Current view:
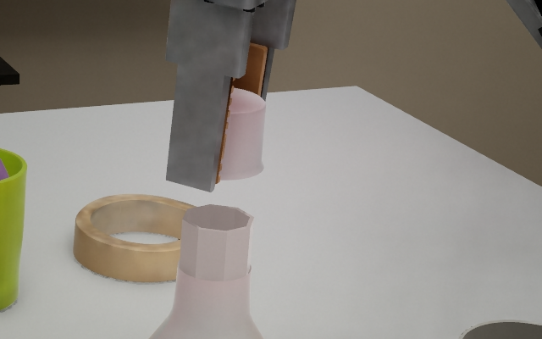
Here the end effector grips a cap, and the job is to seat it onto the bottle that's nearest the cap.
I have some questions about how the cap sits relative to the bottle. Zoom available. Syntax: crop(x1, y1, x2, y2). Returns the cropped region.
crop(150, 110, 320, 280)
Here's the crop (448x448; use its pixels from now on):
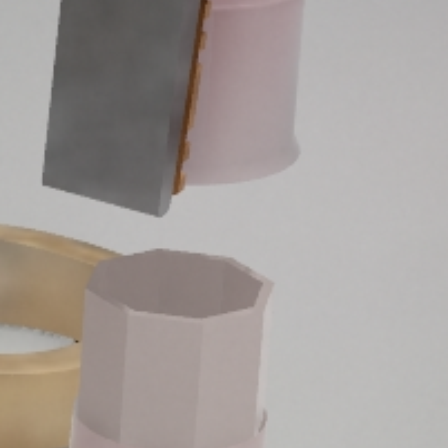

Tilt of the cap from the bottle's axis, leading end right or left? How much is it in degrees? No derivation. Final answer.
0°
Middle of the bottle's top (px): [179, 285]
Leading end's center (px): [174, 141]
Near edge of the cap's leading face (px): [170, 184]
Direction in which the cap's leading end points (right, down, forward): [-0.08, 0.94, 0.33]
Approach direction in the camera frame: [-0.08, 0.94, 0.34]
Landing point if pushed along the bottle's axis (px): [164, 282]
